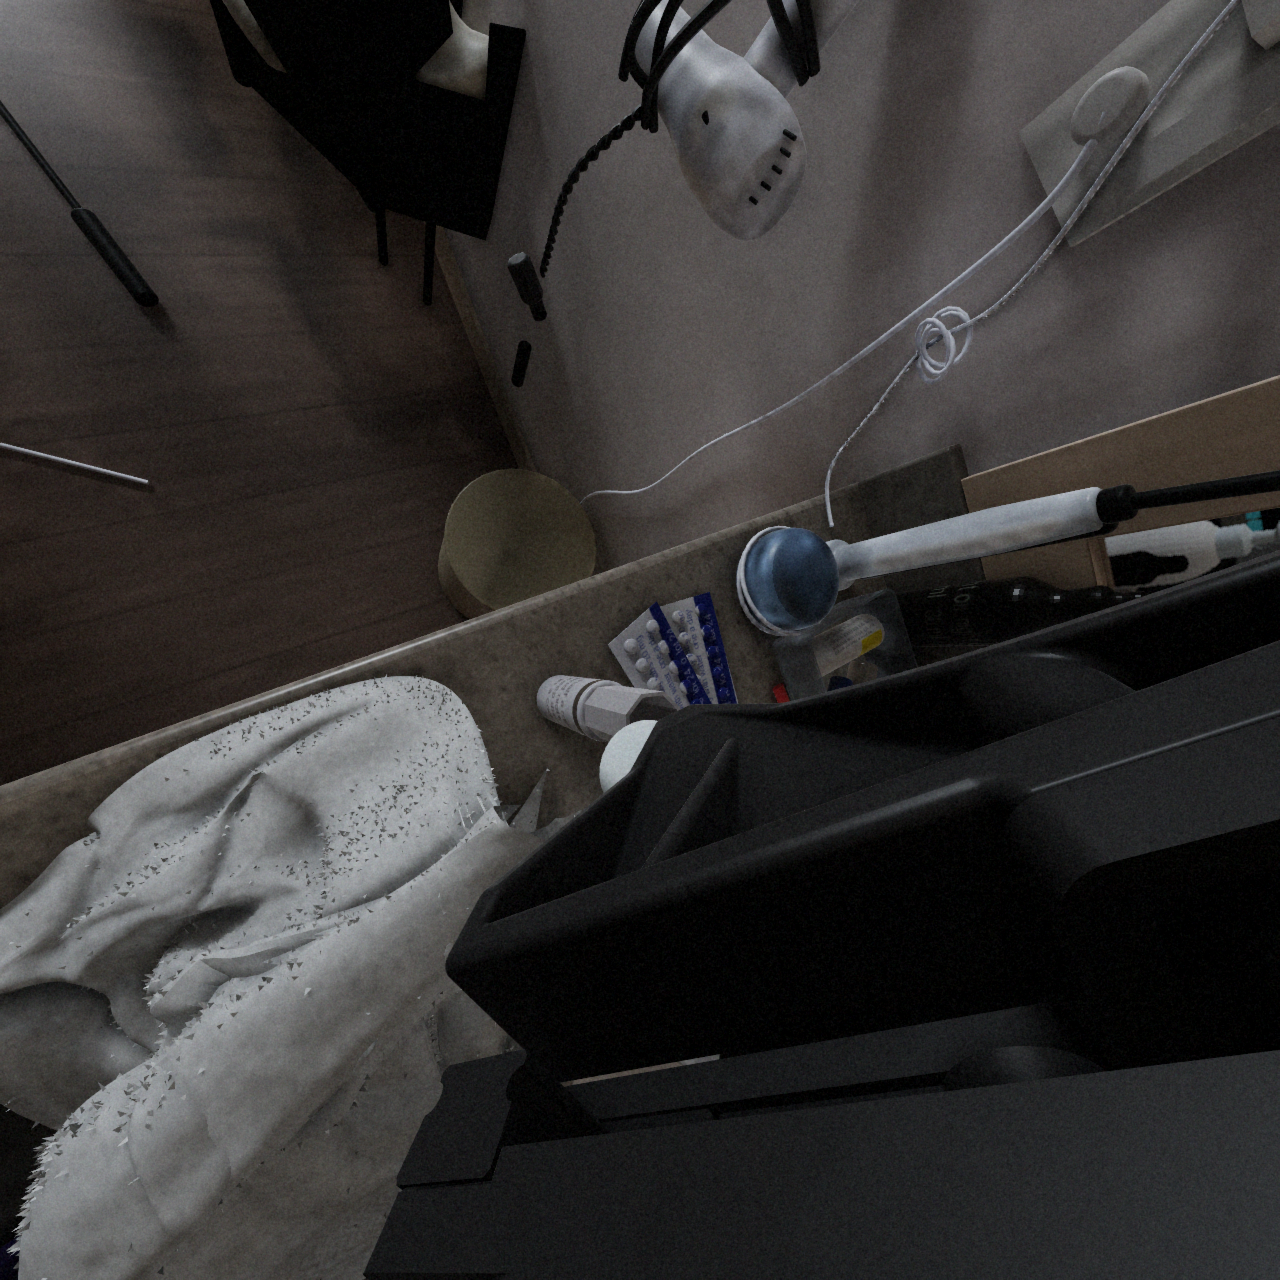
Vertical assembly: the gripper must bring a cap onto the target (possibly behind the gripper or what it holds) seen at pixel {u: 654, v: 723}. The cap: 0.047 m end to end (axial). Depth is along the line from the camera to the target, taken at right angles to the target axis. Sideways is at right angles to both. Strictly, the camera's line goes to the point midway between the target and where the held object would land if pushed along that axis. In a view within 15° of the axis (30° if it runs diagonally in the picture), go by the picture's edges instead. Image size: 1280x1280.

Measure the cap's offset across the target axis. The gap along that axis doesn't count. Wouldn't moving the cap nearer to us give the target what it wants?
No
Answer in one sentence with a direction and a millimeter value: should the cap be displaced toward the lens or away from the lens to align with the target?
It should be displaced 11.0 mm away from the lens.
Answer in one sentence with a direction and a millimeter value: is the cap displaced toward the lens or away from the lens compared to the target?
It is displaced 11.0 mm toward the lens.
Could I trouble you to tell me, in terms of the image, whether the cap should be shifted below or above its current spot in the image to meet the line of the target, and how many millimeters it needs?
Above, 14.9 mm
